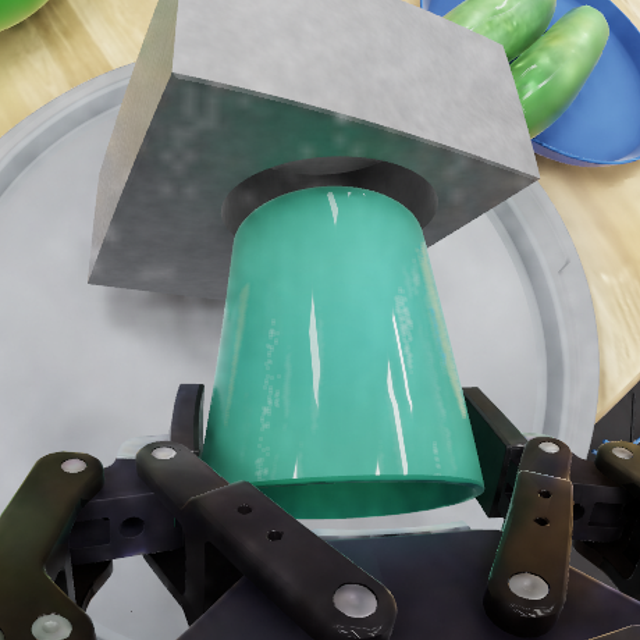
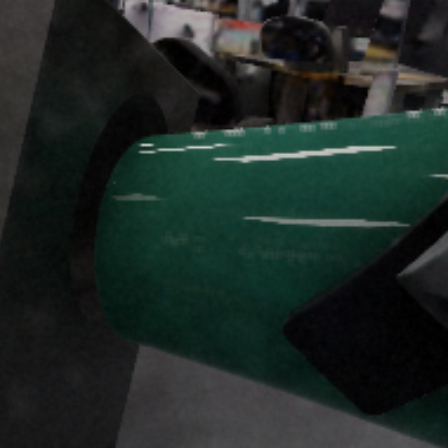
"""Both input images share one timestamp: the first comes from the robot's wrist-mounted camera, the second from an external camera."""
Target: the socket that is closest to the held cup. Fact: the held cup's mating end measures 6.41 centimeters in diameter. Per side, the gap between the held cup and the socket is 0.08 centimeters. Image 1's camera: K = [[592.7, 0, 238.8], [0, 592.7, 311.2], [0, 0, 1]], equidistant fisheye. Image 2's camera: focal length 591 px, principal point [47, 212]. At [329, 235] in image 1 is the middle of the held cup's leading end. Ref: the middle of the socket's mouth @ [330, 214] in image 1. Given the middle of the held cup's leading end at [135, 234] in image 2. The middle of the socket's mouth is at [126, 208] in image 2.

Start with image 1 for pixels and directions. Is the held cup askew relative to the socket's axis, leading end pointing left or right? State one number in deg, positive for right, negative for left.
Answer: 0

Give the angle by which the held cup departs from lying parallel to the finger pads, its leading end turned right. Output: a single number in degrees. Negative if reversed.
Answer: 1

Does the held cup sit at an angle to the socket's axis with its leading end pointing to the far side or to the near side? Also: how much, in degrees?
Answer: 8° to the far side

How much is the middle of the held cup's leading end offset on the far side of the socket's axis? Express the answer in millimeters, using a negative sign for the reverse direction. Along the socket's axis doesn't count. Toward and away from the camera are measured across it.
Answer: 7.4

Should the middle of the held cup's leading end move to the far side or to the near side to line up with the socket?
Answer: near side
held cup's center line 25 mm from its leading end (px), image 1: [333, 308]
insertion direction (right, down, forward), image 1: [0.00, -0.95, 0.30]
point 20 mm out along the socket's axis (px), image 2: [193, 224]
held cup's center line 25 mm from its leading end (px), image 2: [221, 246]
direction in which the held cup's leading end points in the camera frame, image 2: [-0.84, -0.10, 0.54]
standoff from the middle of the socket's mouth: 3.5 mm
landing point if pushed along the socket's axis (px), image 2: [124, 231]
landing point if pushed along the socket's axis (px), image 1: [328, 225]
